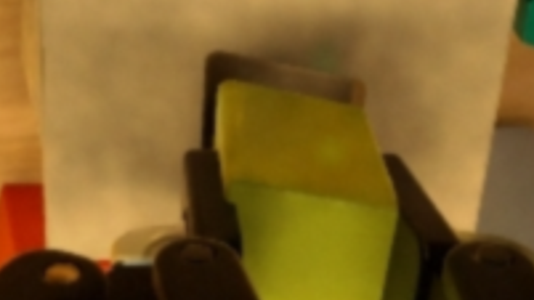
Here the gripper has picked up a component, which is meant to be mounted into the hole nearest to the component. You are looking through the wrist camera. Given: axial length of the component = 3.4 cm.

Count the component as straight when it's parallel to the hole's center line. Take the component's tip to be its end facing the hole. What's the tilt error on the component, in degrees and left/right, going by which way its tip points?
2° right
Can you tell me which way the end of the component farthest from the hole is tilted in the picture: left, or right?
Left
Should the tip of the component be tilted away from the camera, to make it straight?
Yes
